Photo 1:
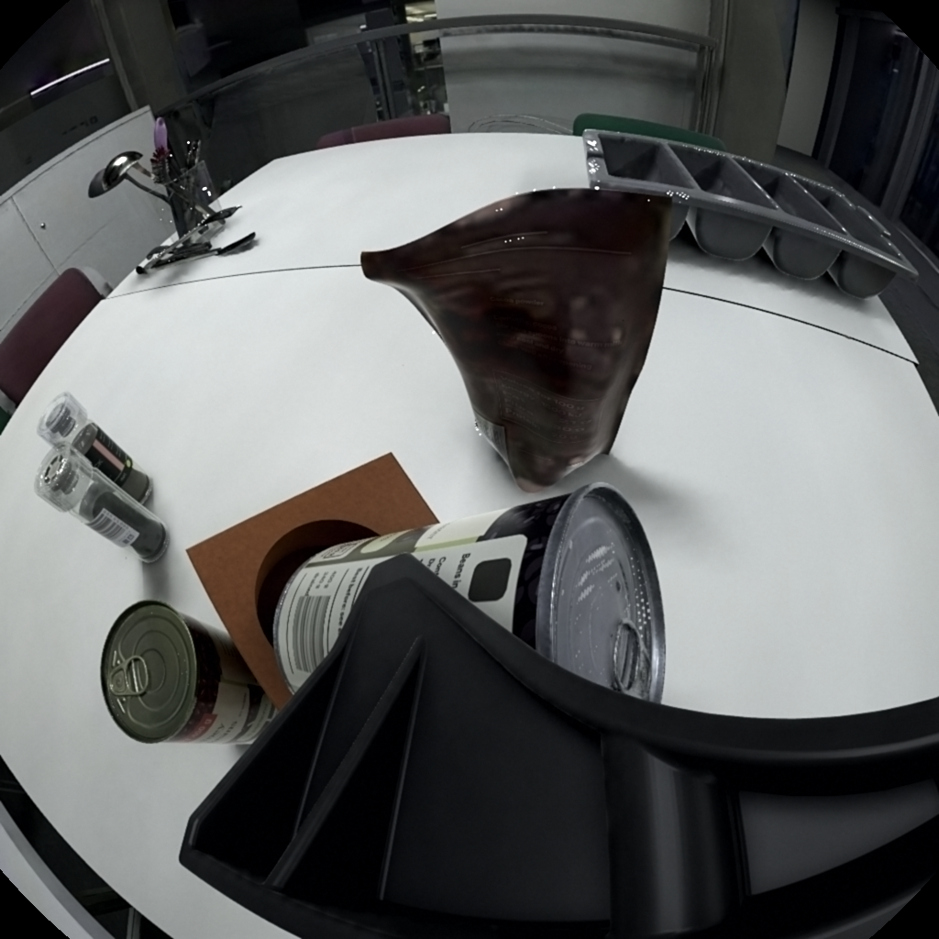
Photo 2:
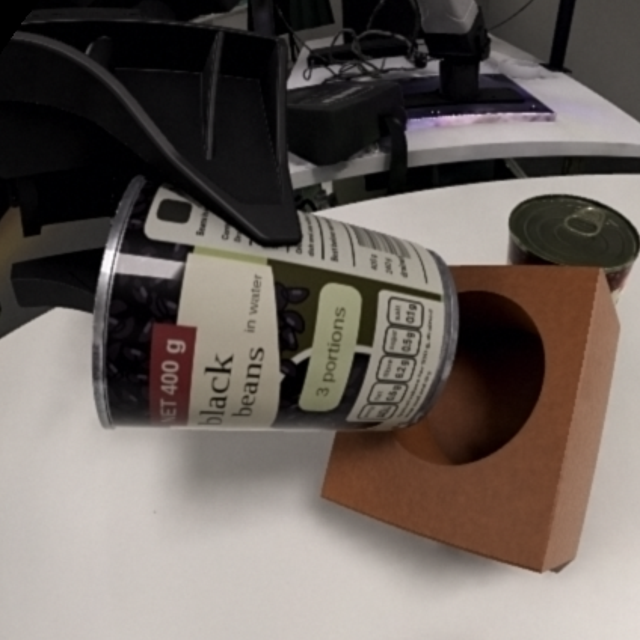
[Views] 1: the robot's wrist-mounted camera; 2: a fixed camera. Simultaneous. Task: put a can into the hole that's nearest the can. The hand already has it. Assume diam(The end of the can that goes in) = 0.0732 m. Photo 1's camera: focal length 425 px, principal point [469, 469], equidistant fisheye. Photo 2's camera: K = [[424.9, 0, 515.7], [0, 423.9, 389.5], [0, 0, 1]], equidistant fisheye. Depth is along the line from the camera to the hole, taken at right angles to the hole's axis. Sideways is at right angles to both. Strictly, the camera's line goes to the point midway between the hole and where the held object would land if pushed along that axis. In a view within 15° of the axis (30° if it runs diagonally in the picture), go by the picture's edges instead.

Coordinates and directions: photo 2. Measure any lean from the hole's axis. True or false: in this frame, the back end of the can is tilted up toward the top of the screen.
False

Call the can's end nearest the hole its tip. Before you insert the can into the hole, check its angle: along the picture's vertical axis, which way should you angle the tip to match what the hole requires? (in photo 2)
Down

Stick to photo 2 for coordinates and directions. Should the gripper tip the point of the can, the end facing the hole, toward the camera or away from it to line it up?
Away from it

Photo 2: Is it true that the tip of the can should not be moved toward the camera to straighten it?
Yes

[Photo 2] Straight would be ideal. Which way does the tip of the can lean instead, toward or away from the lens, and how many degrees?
Toward the lens, 14°

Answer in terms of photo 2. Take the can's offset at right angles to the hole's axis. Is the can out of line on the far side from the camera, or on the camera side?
On the far side from the camera, 19 mm.

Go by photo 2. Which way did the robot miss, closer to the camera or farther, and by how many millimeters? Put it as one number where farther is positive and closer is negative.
+19 mm

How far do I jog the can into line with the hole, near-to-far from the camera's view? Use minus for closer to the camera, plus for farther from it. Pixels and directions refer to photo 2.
-19 mm
